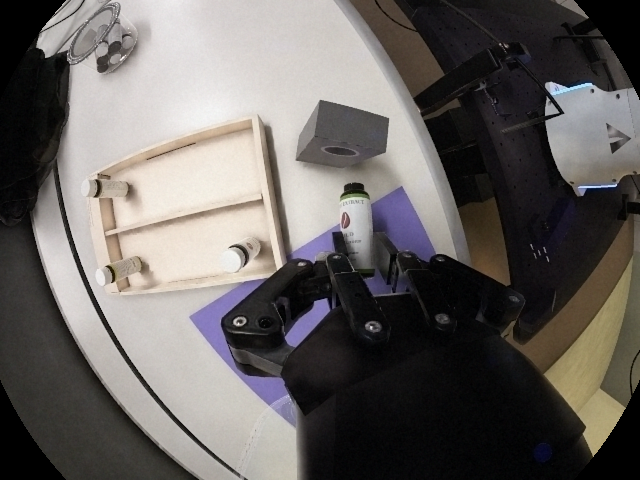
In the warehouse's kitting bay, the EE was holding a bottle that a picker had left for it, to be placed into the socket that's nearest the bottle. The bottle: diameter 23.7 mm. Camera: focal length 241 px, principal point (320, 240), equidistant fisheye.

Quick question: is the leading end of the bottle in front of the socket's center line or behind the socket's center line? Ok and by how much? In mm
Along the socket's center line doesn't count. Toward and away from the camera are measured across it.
Unclear from this view: probably between 12.0 mm in front and 3.0 mm behind. A closer look or another angle would help.
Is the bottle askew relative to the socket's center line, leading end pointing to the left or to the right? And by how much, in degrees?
Left, 10 degrees
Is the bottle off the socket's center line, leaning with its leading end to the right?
No
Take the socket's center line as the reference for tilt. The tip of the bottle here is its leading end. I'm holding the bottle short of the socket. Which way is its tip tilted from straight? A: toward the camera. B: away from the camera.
B
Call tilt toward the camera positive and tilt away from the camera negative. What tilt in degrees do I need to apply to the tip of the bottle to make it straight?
+19°
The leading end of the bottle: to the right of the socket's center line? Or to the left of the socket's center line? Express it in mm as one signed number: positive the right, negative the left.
14.6
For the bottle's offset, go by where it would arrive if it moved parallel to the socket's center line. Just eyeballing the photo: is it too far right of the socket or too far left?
It's too far right.
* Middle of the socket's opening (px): (340, 151)
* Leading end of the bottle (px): (353, 186)
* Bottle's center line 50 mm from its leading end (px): (357, 250)
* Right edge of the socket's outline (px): (355, 153)
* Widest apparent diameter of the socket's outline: 32 px
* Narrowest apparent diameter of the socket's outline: 7 px
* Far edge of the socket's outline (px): (340, 155)
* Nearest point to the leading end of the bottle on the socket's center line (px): (335, 185)
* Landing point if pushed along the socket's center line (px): (358, 151)
